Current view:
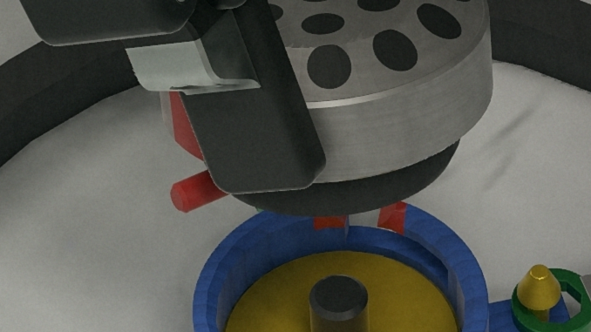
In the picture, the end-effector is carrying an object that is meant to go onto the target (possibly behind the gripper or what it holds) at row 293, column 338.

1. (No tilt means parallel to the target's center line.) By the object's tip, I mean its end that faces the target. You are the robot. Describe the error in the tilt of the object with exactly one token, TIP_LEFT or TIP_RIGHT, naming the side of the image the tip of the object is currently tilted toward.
TIP_RIGHT

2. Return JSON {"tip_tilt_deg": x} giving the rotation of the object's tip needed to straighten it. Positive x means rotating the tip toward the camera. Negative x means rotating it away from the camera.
{"tip_tilt_deg": -17.9}

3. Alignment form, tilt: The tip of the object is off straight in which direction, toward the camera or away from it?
The tip is off straight by 17.9° toward the camera.

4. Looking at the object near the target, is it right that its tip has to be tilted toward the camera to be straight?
No
